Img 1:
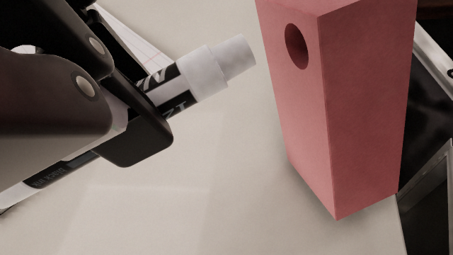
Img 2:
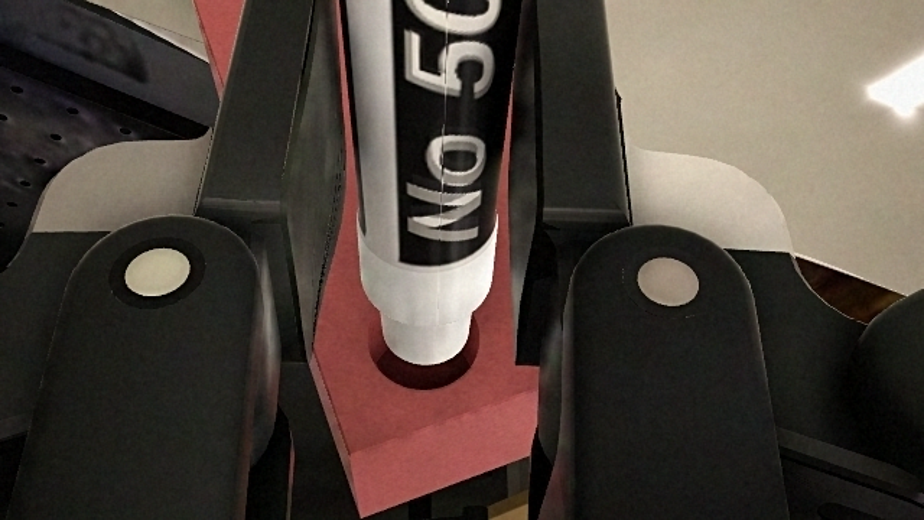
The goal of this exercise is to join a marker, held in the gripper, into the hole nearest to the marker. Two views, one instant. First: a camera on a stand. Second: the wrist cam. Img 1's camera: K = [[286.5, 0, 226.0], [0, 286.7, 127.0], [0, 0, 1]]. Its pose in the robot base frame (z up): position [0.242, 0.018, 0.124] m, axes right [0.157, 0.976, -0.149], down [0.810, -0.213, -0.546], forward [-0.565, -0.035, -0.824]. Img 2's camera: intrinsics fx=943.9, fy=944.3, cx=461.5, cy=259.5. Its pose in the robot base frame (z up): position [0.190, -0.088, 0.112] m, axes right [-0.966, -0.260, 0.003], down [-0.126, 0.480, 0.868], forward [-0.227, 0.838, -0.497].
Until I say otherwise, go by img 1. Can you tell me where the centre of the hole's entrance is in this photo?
[295, 47]
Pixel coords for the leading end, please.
[248, 49]
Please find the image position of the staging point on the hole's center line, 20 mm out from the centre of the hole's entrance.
[247, 66]
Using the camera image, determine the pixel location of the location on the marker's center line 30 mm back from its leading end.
[173, 89]
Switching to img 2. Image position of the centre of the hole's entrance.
[423, 337]
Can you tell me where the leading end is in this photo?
[425, 328]
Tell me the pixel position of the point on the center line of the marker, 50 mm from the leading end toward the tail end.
[430, 37]
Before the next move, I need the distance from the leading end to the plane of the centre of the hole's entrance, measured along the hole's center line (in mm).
19.0 mm
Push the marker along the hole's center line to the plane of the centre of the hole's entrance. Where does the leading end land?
[424, 380]
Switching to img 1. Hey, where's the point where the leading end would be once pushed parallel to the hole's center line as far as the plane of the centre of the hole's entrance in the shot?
[296, 30]
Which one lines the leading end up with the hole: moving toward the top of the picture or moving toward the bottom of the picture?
Down
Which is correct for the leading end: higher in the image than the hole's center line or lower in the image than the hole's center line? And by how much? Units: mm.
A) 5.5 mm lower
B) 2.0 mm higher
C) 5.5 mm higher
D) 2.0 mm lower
C
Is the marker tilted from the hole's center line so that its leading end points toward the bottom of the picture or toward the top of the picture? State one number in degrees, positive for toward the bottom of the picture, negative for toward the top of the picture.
-7
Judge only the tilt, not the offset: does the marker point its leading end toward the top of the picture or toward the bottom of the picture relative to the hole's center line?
Up
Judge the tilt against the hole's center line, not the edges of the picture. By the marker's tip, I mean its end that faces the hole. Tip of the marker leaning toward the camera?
Yes
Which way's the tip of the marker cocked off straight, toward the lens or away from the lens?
Toward
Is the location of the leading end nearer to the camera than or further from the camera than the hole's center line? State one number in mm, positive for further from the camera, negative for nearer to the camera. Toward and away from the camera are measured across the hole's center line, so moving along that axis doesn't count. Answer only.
-5.1
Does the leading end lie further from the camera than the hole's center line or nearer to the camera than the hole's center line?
Nearer
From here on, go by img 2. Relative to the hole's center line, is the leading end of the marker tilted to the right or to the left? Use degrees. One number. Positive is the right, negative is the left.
0
